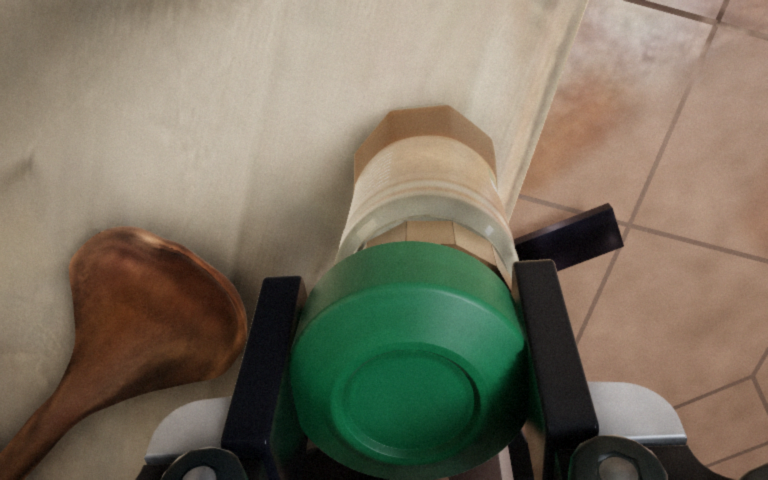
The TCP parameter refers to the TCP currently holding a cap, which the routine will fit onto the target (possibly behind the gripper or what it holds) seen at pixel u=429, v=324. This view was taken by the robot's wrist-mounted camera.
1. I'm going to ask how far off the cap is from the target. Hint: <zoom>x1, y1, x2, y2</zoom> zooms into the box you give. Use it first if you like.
<zoom>190, 120, 550, 480</zoom>
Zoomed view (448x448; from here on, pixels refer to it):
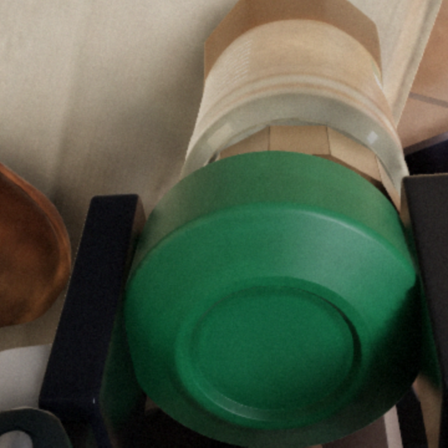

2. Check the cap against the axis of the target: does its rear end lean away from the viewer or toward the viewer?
Away

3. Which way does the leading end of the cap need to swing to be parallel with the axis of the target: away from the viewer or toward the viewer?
Away

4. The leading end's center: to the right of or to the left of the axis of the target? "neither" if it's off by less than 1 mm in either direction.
Left

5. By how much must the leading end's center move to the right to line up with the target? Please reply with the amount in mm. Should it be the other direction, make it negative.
3.7

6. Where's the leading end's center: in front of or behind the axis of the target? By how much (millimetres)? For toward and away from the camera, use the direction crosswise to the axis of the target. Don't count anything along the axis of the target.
1.8 mm in front

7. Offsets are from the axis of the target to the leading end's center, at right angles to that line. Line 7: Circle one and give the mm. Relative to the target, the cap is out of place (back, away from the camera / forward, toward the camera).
Forward, toward the camera, 1.8 mm

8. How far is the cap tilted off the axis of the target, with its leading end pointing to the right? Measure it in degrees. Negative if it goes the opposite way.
0
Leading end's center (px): (273, 271)
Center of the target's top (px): (297, 253)
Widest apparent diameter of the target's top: 221 px
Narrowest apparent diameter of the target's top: 190 px
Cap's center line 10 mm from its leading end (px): (273, 314)
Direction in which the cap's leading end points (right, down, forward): [0.03, -0.46, 0.89]
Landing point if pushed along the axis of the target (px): (274, 244)
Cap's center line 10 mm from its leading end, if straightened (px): (273, 310)
